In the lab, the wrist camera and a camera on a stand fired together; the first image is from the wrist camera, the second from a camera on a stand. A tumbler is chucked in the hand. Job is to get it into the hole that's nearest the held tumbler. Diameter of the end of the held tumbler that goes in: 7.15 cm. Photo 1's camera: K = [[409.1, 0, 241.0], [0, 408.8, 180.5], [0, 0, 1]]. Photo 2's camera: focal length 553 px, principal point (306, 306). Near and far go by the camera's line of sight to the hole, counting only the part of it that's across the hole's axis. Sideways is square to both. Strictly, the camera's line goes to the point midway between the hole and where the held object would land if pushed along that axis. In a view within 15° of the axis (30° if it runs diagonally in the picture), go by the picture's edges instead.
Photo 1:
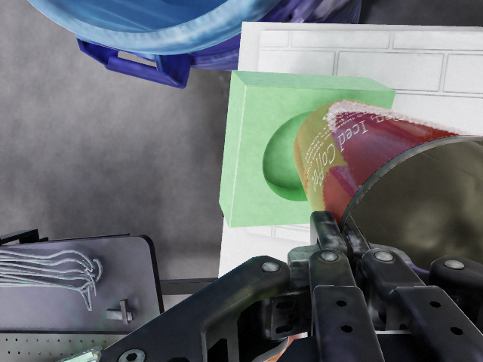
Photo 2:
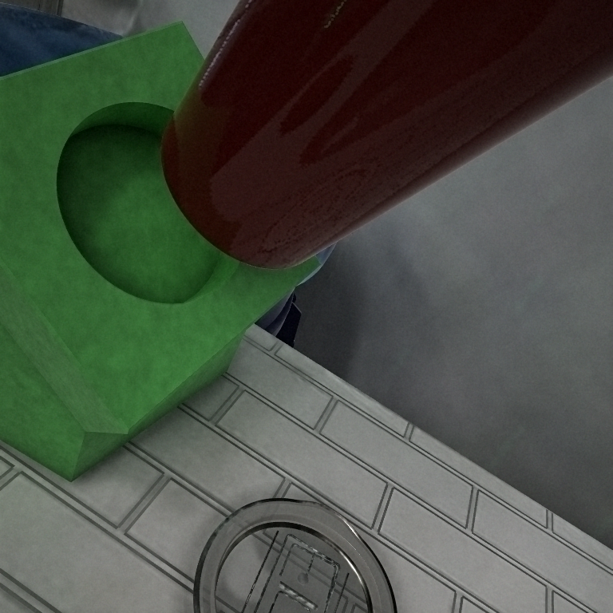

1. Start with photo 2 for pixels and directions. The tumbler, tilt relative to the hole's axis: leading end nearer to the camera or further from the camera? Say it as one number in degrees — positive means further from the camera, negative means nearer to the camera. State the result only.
-8
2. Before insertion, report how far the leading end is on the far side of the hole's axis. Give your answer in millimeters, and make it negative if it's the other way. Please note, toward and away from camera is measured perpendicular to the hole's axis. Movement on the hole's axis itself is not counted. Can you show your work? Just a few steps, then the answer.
Photo 2: leading end at (247, 186), hole at (164, 202)
Photo 1: leading end at (341, 148), hole at (310, 158)
Let g be the gap along the axis, d the offset away from photo 2's camera, and s the offset downward in photo 2
s ≈ 9.8 mm
In photo 2 it looks 28.4 mm out along the axis: 0.54 g + 0.84 d - 0.04 s = 28.4
In photo 1 it looks 9.3 mm out along the axis: 0.57 g - 0.54 d + 0.61 s = 9.3
Solving: g = 23.8 mm, d = 19.0 mm
Answer: 19.0
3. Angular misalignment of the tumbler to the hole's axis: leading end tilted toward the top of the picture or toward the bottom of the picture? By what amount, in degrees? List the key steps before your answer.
Leading end at (247, 186)
50 mm back along its center line: (335, 98)
If it were straight, that would be at (342, 134)
The difference has a component of 35.2 px toward the top of the picture
At about 3.44 px/mm, that's 35.2 / 3.44 = 10.2 mm
Its back end leans asin(10.2 / 50) = 12° that way, so its leading end points toward the bottom of the picture
Answer: down, 12°
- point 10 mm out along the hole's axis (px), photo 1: (315, 164)
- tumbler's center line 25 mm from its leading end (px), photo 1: (352, 158)
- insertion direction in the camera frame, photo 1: [-0.24, -0.47, 0.85]
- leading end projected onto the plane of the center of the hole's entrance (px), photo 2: (213, 204)
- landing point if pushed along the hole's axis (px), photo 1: (327, 135)
